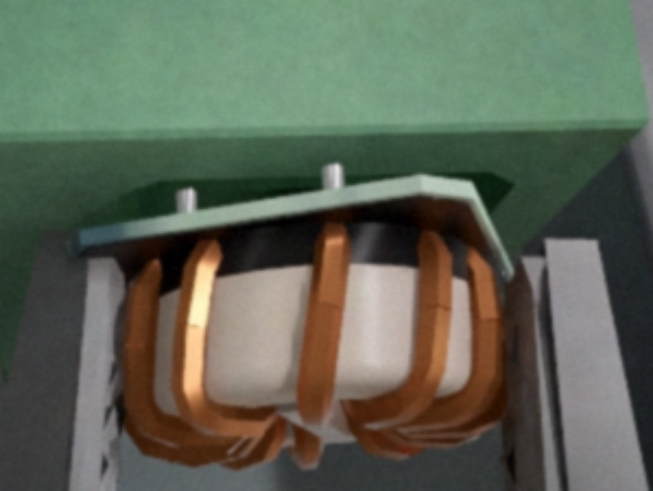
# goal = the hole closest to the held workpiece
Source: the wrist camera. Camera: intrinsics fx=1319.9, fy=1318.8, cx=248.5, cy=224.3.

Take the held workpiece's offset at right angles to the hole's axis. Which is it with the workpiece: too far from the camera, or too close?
Too close to the camera, 12 mm.
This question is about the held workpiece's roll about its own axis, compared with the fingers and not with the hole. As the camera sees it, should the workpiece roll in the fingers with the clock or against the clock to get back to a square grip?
with the clock
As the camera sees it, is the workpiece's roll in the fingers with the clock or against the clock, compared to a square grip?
against the clock
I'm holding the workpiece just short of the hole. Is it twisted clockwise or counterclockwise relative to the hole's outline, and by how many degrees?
Counterclockwise, 25 degrees.
